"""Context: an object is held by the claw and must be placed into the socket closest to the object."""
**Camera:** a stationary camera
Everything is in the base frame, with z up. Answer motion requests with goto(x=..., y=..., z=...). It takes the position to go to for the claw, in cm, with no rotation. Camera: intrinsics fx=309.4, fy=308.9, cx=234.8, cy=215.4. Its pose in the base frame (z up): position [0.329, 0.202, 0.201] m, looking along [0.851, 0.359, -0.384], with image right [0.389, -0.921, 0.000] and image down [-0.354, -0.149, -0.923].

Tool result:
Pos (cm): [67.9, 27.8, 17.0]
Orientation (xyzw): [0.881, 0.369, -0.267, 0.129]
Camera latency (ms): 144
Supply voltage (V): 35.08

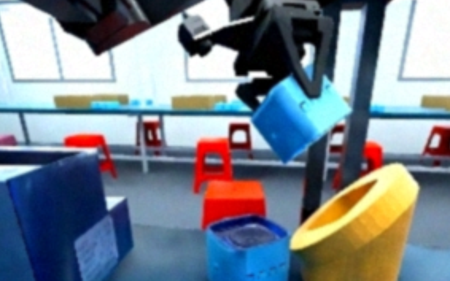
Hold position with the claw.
goto(x=67.9, y=27.8, z=17.0)
